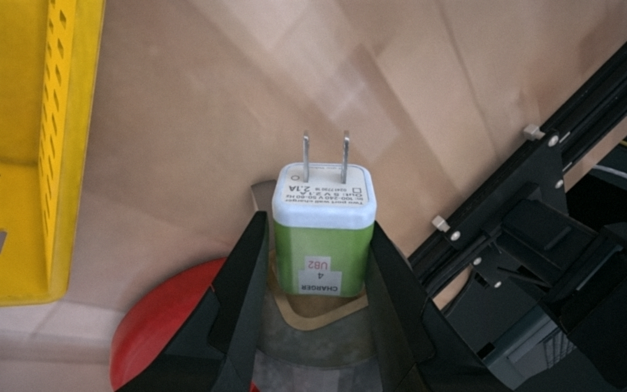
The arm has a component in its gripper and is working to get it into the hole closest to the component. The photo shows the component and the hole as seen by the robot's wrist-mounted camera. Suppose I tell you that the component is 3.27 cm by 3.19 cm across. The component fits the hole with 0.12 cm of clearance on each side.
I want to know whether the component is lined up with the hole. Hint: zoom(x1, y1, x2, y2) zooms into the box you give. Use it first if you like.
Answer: zoom(200, 80, 470, 350)
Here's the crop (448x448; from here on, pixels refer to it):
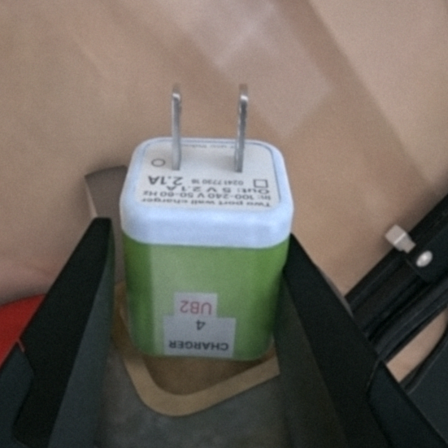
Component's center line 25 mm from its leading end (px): (205, 228)
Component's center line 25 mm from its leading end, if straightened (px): (204, 232)
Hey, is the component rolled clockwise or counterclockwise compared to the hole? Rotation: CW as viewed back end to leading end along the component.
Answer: Clockwise
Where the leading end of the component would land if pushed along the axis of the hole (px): (202, 319)
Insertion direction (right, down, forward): [0.00, 0.80, 0.60]
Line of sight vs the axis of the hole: 39°
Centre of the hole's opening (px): (201, 319)
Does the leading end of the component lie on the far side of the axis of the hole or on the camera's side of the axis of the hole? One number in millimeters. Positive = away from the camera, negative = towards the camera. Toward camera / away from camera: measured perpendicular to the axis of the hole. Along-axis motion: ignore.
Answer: 0
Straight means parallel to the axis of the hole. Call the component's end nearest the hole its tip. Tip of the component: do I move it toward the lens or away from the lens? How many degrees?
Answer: Away from the lens, 4°
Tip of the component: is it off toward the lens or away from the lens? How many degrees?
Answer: Toward the lens, 4°
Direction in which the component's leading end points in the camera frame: [-0.01, 0.84, 0.54]
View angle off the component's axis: 44°
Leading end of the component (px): (202, 310)
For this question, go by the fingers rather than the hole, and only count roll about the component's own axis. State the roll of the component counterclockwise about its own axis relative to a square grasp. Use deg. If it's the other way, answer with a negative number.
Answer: -1
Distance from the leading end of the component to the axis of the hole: 0 mm
